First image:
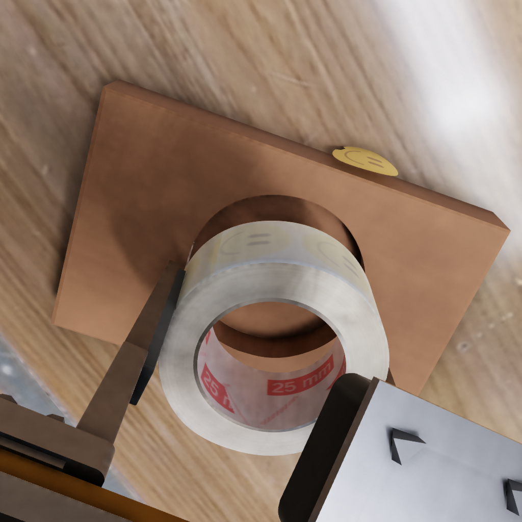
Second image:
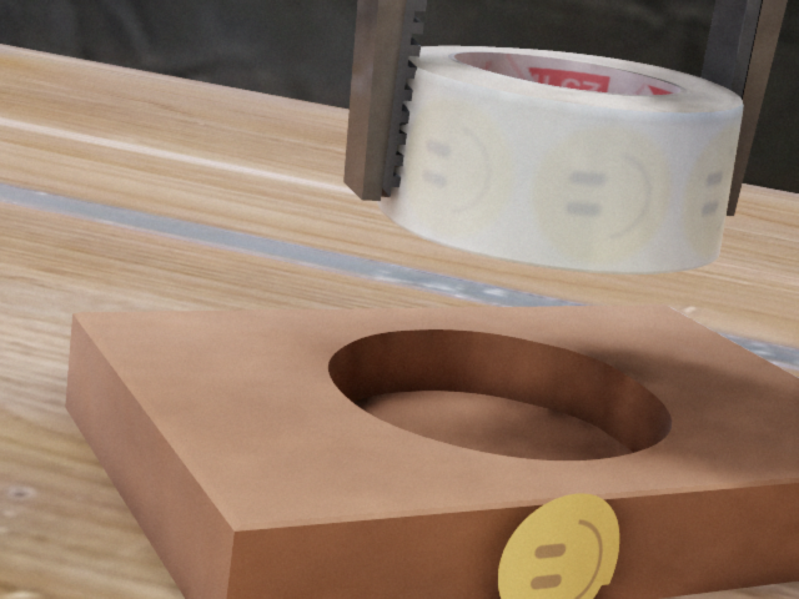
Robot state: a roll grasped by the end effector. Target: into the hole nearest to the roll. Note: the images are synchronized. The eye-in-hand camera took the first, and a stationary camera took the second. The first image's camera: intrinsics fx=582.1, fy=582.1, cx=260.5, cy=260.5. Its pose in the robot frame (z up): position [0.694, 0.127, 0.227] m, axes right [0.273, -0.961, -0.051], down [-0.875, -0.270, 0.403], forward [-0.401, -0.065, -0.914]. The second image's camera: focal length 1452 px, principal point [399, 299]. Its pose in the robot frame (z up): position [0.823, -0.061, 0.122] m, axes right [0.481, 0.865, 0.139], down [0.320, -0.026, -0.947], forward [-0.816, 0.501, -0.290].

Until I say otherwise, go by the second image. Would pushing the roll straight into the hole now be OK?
No. Move the roll 3.7 mm to the left and 3.7 mm away from the viewer. Then slide it straight in.
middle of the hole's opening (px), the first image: [273, 281]
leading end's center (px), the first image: [271, 313]
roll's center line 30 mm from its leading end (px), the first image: [269, 367]
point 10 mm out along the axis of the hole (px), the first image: [272, 292]
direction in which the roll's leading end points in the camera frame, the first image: [0.04, -0.43, 0.90]
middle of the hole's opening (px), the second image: [501, 387]
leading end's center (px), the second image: [547, 227]
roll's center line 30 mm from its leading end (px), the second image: [570, 73]
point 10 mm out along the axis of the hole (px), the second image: [508, 342]
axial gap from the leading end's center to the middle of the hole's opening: 35.5 mm
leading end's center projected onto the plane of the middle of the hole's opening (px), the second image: [517, 397]
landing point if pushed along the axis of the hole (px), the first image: [274, 268]
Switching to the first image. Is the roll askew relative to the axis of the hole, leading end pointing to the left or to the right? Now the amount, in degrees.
left, 1 deg
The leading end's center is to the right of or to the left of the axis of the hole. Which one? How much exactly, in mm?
right, 0.4 mm
